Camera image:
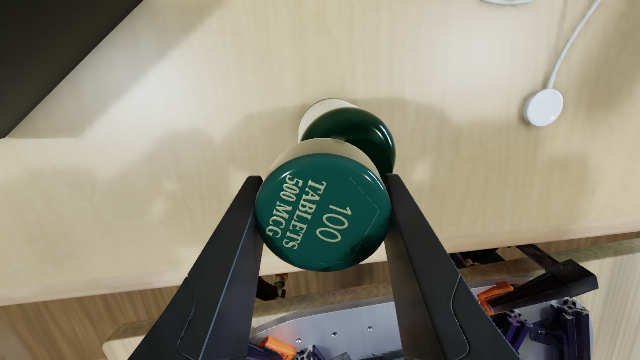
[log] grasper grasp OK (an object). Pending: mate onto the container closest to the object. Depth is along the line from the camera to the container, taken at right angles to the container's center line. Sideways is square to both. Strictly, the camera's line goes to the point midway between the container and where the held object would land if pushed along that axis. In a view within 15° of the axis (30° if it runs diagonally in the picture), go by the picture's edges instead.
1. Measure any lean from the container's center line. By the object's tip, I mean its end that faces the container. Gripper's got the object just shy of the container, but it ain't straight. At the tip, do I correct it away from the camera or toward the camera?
Away

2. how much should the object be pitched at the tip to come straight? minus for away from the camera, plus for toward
-2.9°

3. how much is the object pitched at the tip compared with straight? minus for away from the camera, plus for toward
+2.9°

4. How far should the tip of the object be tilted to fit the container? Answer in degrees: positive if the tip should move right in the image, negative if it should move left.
-6.6°

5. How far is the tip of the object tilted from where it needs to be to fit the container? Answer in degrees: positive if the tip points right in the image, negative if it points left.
+6.6°

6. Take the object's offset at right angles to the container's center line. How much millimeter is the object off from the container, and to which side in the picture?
14 mm to the left

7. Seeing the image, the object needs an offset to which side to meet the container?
The right

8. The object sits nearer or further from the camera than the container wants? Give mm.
Nearer, 7 mm.

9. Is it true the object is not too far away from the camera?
Yes

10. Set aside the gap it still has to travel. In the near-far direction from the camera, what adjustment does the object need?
Move it farther from the camera.
